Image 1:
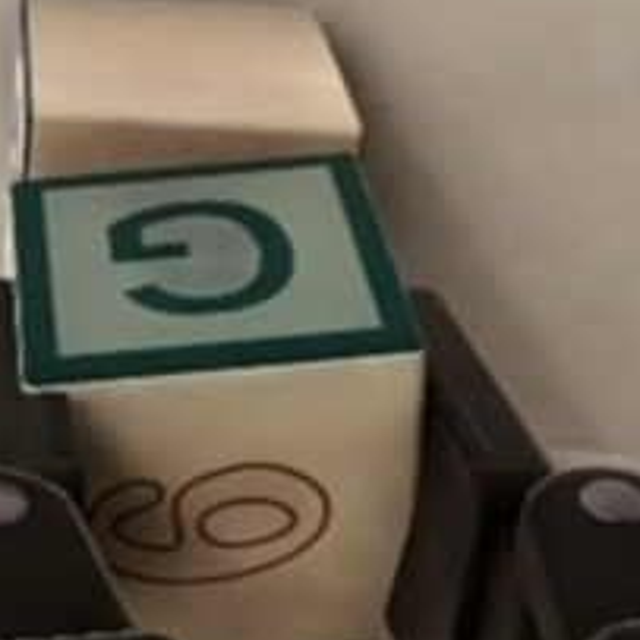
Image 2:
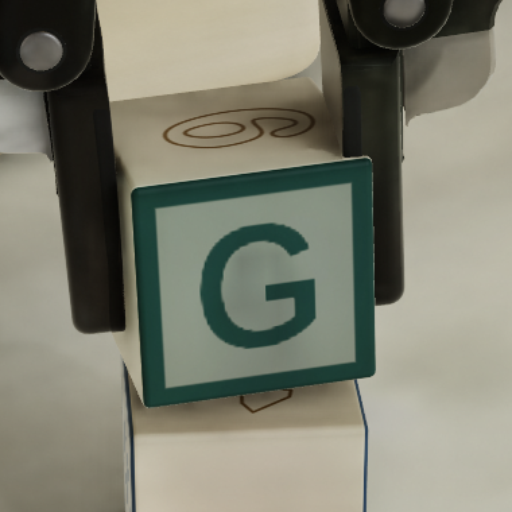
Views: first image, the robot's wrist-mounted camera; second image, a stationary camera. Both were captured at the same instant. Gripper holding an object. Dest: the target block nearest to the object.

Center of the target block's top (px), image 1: [182, 273]
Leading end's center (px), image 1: [188, 308]
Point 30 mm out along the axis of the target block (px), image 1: [214, 458]
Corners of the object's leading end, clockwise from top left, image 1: [6, 176], [355, 146], [351, 427], [32, 455]
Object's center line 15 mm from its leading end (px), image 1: [207, 408]
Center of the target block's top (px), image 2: [240, 371]
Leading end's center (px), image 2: [234, 344]
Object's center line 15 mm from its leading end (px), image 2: [230, 238]
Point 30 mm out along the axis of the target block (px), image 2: [239, 162]
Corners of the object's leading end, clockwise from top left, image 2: [100, 312], [318, 282], [378, 379], [144, 412]
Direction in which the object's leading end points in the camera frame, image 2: [0.07, 0.89, 0.45]
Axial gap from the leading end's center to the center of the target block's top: 2.9 mm
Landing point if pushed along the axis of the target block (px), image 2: [234, 364]
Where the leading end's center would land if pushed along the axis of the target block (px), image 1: [185, 292]
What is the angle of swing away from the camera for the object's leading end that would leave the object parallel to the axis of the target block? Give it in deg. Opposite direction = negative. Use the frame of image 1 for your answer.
4
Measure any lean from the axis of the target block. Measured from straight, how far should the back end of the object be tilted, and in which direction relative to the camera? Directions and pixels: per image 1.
4°, toward the camera
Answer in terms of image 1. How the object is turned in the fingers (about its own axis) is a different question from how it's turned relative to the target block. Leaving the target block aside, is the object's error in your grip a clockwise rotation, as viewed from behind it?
No
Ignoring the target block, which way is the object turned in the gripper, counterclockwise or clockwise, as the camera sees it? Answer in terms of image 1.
It's turned counterclockwise in the gripper.
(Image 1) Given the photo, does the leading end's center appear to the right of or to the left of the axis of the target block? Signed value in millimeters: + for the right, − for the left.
0.0
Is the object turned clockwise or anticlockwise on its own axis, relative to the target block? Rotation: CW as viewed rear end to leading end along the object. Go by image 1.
Anticlockwise
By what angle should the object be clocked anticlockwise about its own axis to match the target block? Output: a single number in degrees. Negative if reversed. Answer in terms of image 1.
-8
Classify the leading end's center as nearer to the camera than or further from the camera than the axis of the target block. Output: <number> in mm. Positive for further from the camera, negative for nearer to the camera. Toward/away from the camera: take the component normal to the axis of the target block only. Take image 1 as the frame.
2.0
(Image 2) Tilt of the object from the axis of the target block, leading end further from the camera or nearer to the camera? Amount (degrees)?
4 degrees nearer
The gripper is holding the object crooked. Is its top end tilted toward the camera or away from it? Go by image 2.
away
